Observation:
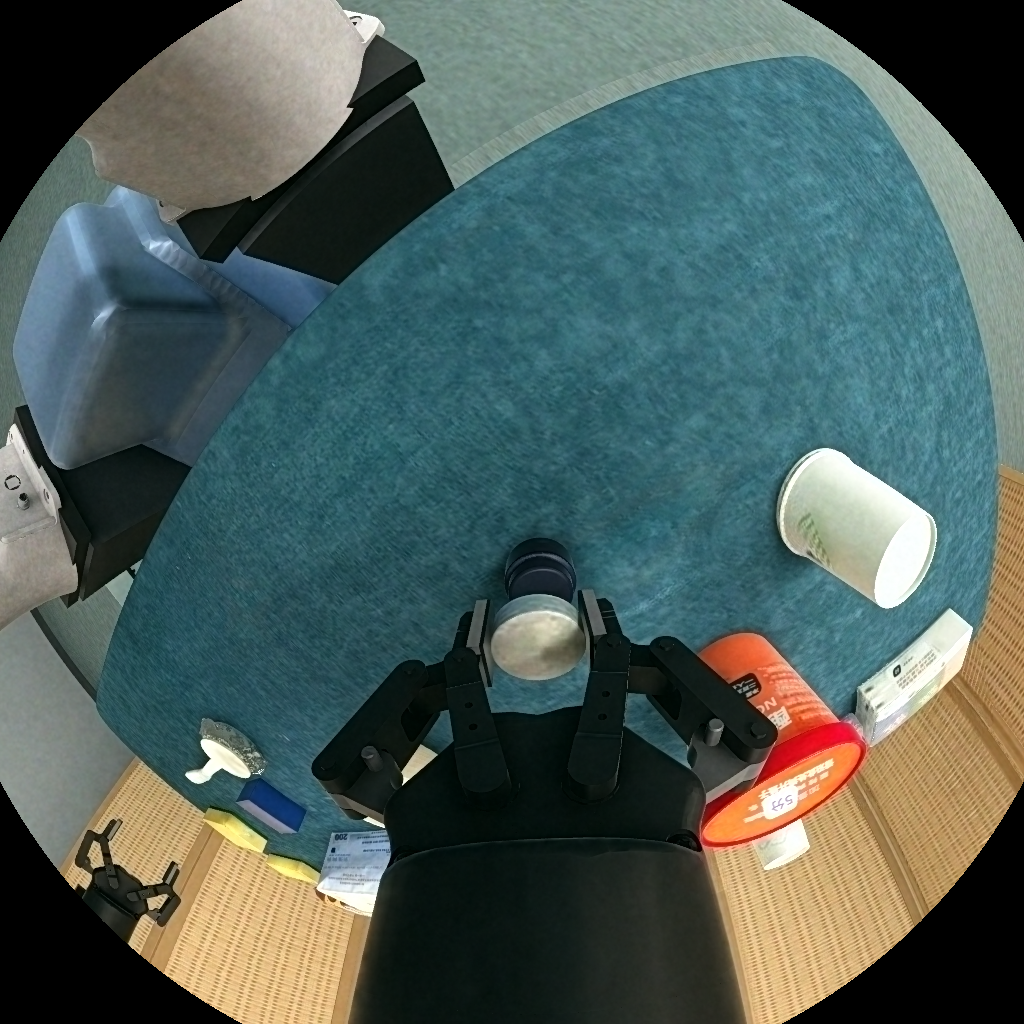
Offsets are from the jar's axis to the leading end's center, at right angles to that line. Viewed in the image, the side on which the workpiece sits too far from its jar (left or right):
Left
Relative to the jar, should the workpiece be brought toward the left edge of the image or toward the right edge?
It should be brought toward the right edge.
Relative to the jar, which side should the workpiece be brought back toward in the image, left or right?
Right
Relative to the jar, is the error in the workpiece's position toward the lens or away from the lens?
Toward the lens
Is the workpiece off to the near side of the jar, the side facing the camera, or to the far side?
near
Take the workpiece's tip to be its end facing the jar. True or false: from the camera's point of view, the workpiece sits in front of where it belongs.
True
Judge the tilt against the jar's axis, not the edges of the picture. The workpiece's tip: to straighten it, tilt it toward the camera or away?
Away, by 3.3°.
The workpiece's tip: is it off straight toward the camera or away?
Toward, by 3.3°.
